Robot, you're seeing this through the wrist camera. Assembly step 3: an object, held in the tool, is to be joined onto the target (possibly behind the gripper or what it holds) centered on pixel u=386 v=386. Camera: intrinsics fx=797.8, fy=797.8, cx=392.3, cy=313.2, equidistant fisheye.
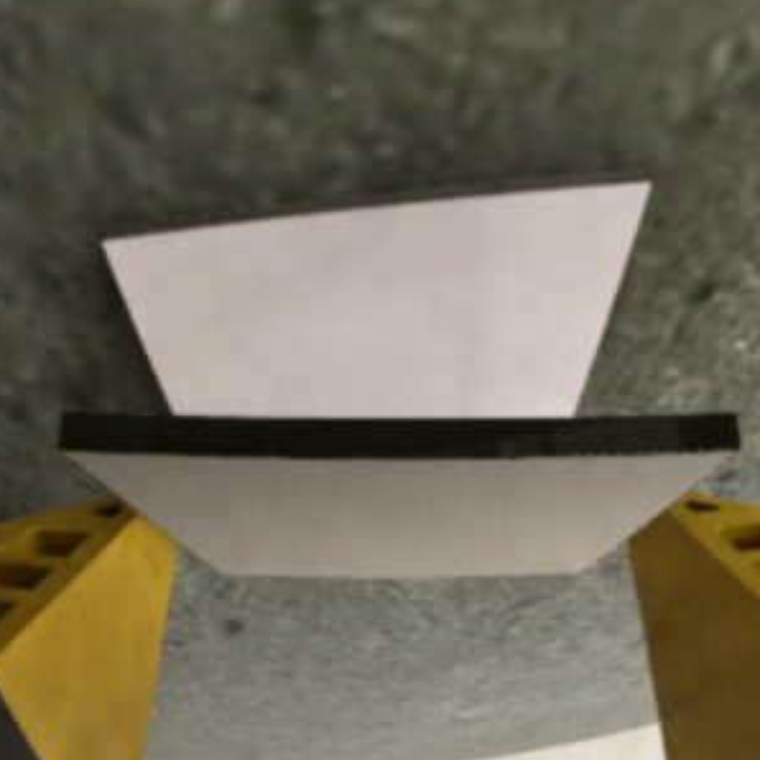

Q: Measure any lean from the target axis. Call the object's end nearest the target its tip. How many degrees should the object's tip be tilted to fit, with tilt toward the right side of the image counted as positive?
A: -9.0°
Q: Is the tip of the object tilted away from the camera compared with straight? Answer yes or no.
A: no
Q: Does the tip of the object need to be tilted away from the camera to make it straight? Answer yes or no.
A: yes
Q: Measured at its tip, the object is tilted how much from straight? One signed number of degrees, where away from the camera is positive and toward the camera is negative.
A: -9.9°
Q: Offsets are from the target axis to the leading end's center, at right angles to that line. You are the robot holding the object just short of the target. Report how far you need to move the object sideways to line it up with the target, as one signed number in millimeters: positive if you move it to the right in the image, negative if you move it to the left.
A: +0.9 mm
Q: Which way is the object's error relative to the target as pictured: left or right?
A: Left
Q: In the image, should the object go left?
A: No
